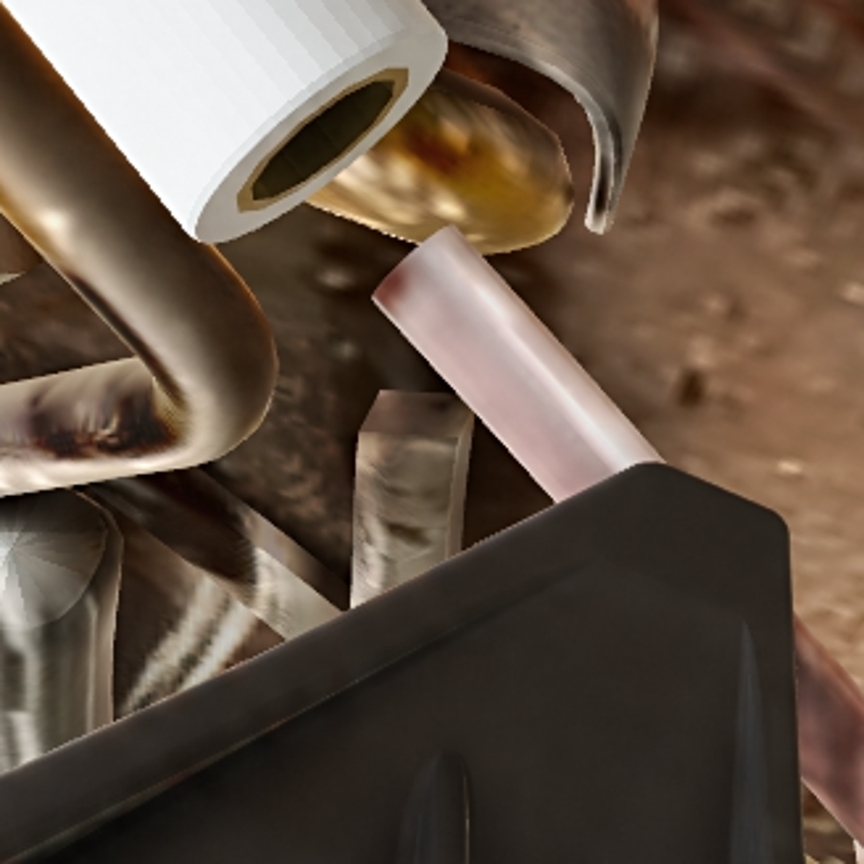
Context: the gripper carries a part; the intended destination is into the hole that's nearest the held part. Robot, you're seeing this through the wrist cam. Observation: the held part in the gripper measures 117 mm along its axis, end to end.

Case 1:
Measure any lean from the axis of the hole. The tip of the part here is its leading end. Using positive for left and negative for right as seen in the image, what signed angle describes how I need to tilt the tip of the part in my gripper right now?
-3°
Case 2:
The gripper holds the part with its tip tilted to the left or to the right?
The tip is tilted to the left.
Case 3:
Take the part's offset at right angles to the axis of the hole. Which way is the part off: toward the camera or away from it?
Away from the camera, 3.1 mm.
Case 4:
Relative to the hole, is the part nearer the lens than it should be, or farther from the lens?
Farther
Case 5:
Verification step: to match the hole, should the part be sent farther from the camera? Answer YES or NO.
NO
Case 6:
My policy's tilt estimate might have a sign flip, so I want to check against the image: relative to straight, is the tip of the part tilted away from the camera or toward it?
The tip is tilted toward the camera.
